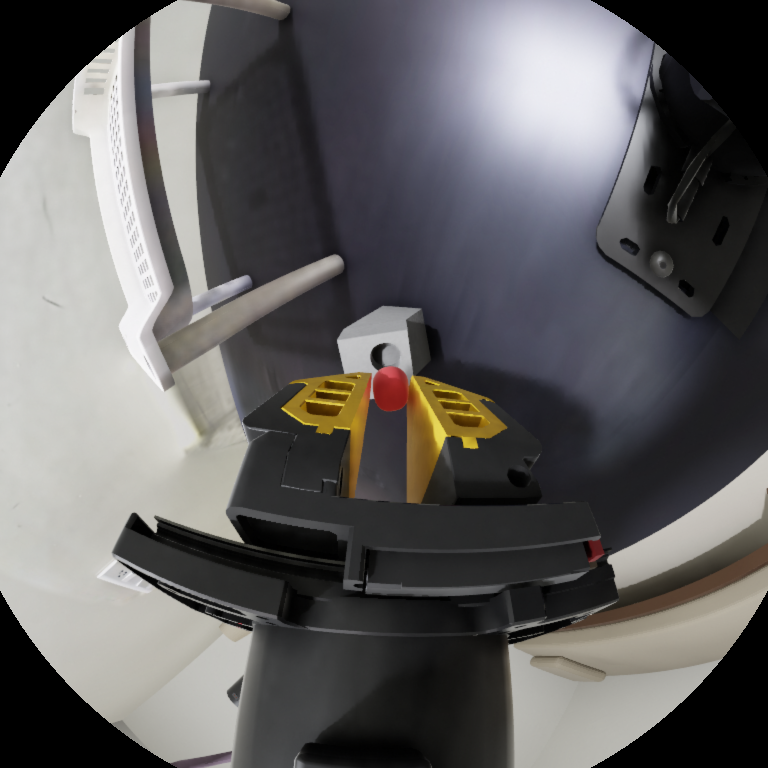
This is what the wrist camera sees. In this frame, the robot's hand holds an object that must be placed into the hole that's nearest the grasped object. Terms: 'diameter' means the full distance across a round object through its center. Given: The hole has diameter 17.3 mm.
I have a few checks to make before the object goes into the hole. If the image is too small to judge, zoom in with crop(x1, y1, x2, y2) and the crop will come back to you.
crop(340, 330, 440, 430)
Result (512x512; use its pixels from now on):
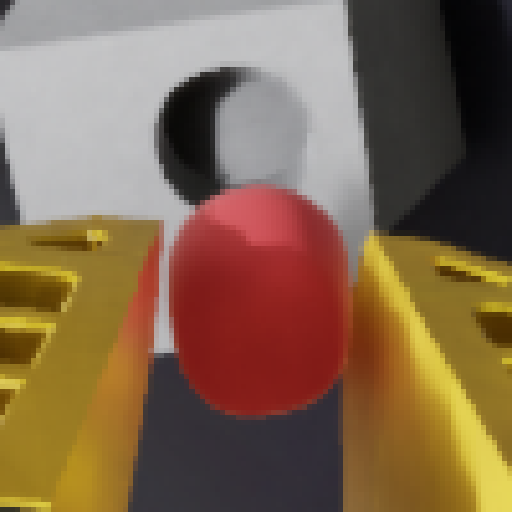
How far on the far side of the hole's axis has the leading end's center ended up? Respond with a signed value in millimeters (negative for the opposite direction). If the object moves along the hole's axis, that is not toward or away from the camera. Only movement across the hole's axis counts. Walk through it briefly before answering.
Leading end at [259, 268], hole at [234, 142]
Gap along the axis ≈ 33.7 mm
Pushed straight in, it lands at [262, 139]
Its miss has a component of 4.1 px to the near side
Scale that way ≈ 8.6 px/mm
Offset = 4.1 / 8.6 = 0.5 mm
So: -0.5
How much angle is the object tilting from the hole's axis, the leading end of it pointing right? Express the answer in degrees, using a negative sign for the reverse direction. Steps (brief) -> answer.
Leading end at [259, 268]
10 mm back along its center line: [260, 315]
If it were straight, that would be at [257, 319]
The difference has a component of 2.1 px right
At about 12.03 px/mm, that's 2.1 / 12.03 = 0.2 mm
Its rear end leans asin(0.2 / 10) = 1° that way, so its leading end points left
So: -1
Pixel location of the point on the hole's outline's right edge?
[316, 146]
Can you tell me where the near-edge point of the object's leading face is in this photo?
[263, 182]
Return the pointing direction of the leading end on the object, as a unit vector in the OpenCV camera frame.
[0.01, -0.39, 0.92]
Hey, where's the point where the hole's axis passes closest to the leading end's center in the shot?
[225, 271]
